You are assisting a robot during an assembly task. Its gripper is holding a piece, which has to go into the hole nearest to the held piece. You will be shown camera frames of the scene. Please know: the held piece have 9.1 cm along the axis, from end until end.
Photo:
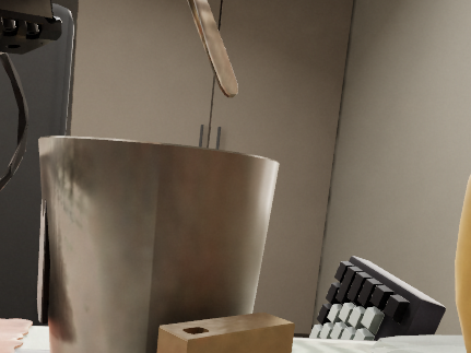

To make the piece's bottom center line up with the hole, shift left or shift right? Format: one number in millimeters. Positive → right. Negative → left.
-3.6

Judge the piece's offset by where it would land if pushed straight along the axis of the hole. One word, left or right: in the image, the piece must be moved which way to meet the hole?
left

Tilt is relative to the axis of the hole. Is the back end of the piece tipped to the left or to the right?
left

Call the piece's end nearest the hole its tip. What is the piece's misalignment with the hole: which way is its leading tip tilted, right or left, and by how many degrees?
Right, 25 degrees

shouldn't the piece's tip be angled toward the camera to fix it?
no

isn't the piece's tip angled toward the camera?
yes
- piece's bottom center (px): (232, 96)
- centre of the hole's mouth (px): (195, 330)
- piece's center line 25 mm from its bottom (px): (201, 12)
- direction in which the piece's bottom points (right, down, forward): [0.33, 0.94, -0.11]
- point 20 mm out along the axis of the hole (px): (202, 261)
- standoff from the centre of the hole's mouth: 65.4 mm
